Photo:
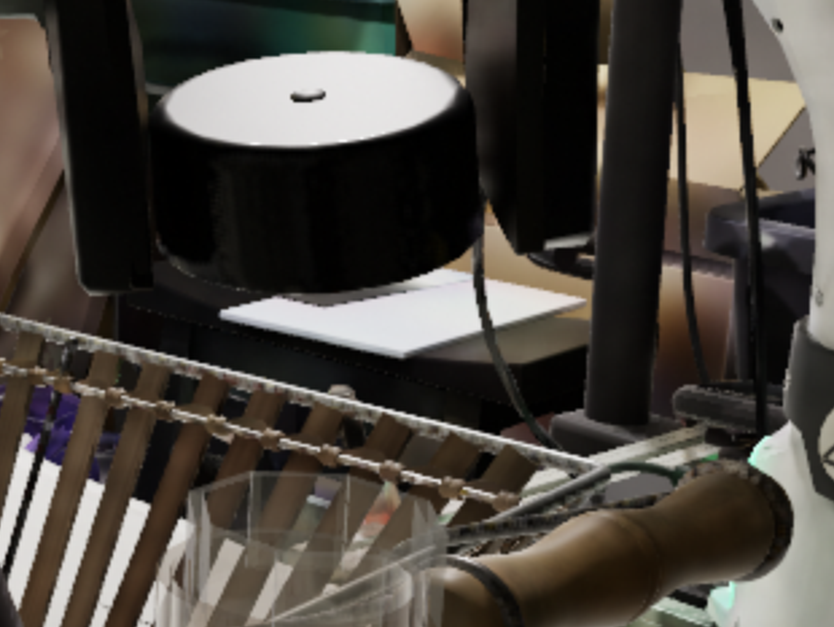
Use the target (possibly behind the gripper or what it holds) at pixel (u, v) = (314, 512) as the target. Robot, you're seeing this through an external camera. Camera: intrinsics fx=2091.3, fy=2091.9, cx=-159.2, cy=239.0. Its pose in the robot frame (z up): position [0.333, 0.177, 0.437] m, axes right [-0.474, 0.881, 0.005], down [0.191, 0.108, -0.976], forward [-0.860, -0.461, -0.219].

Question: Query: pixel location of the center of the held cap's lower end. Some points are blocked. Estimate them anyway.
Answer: [316, 230]
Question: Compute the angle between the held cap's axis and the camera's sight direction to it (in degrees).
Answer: 68 deg
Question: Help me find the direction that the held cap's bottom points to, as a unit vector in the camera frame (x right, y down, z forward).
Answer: [0.12, 0.92, 0.36]
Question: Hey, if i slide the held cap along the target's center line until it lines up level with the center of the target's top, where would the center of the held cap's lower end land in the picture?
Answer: [301, 501]
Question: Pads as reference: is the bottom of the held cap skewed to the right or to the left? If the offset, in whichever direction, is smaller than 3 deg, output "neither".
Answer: neither
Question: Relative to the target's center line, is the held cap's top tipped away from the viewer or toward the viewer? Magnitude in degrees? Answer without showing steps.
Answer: toward, 10 deg
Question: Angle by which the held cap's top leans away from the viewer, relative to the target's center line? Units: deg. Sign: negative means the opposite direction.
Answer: -10
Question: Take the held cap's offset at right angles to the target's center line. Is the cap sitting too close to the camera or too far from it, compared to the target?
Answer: Too far
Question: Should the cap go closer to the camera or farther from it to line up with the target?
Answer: Closer
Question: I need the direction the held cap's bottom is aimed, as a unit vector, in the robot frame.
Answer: [-0.19, 0.04, -0.98]
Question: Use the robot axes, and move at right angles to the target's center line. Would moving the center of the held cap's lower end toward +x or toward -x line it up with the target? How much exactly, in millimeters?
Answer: +x, 2.3 mm
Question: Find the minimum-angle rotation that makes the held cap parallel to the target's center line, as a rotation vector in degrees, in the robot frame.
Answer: [-2, -11, 0]
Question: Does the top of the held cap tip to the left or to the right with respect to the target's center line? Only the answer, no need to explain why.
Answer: left
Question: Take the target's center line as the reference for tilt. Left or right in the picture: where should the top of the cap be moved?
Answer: Right
